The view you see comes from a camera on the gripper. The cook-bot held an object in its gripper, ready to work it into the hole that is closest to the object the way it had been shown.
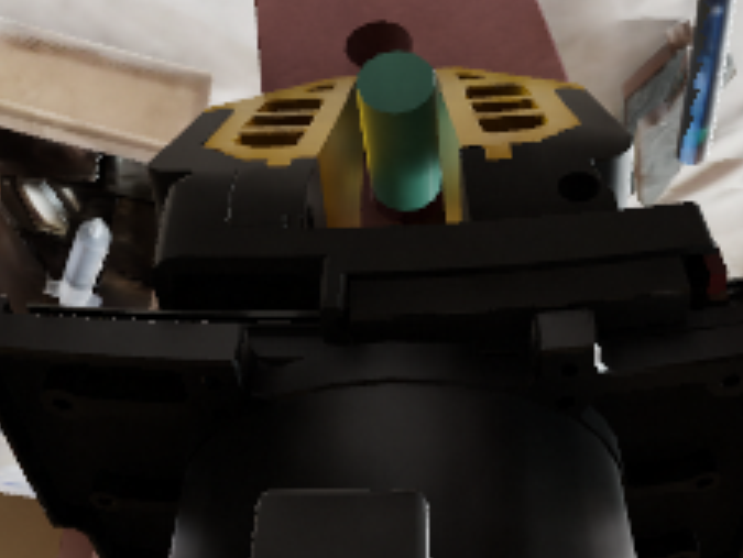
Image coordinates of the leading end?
[406, 181]
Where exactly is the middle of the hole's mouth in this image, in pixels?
[409, 191]
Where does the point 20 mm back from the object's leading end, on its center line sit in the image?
[401, 131]
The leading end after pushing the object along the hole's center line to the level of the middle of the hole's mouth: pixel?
[407, 192]
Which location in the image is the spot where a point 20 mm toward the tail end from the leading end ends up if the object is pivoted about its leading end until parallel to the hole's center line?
[400, 125]
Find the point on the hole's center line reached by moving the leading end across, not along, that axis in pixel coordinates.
[408, 180]
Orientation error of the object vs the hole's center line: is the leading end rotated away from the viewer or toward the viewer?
away
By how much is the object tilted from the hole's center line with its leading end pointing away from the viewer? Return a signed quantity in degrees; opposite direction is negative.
4.2
